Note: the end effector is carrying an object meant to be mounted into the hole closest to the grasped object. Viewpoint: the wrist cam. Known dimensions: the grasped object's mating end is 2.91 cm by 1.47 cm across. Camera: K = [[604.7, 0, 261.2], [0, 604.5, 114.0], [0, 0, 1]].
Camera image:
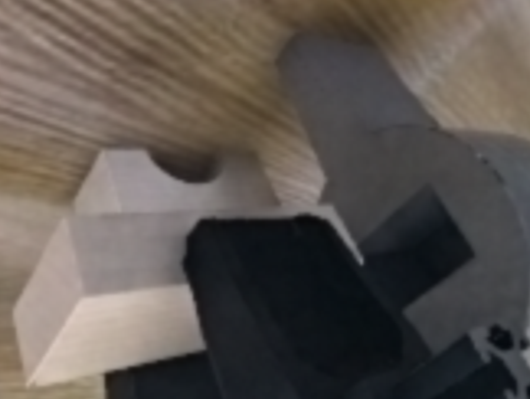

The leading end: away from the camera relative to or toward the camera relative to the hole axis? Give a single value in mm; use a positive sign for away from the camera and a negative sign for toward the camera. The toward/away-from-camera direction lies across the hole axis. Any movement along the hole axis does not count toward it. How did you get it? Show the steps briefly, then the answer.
Leading end at [311, 269], hole at [403, 256]
Gap along the axis ≈ 26.4 mm
Pushed straight in, it lands at [387, 258]
Its miss has a component of 15.9 px away from the camera
Scale that way ≈ 3.19 px/mm
Offset = 15.9 / 3.19 = 5.0 mm
=> 5.0
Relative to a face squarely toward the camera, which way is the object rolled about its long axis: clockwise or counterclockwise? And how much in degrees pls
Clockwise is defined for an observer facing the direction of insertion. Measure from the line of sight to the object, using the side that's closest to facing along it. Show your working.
Across its leading end, its midline runs from [297, 241] to [327, 298]
Square to the camera, that would run from [306, 235] to [316, 303]
So it's rolled about 27° counterclockwise
=> Counterclockwise, 27°
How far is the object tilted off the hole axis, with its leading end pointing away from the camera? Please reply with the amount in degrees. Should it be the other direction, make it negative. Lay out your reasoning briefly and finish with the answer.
If it were straight, the object would be seen about 47° from end-on
It's seen about 46° from end-on
Its back end leans 47 - 46 = 1° toward the camera, so its leading end points away from the camera
=> 1
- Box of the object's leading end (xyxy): [266, 202, 366, 331]
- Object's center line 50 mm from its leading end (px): [101, 297]
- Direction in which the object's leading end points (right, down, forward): [0.77, 0.06, 0.63]
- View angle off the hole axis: 38°
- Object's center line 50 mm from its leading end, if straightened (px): [101, 297]
